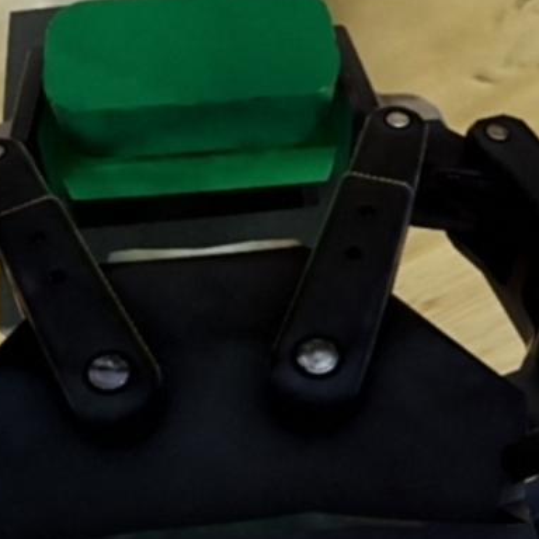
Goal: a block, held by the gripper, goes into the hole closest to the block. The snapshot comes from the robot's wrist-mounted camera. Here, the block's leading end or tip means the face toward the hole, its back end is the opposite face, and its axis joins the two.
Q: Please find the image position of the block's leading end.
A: (195, 134)
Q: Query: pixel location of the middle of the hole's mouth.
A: (185, 156)
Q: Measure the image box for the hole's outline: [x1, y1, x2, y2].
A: [61, 88, 320, 229]
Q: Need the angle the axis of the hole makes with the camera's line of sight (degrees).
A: 26 degrees
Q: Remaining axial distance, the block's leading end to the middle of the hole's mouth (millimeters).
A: 13.4 mm
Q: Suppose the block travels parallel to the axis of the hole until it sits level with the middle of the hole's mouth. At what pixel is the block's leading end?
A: (196, 157)
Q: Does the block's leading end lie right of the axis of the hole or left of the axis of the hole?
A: Right
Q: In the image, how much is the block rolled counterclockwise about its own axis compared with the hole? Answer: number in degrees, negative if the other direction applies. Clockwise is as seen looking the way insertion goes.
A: -1
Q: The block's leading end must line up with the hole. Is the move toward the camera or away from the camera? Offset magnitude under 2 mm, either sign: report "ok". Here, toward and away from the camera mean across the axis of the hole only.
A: ok
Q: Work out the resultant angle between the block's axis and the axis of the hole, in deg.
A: 1 degree
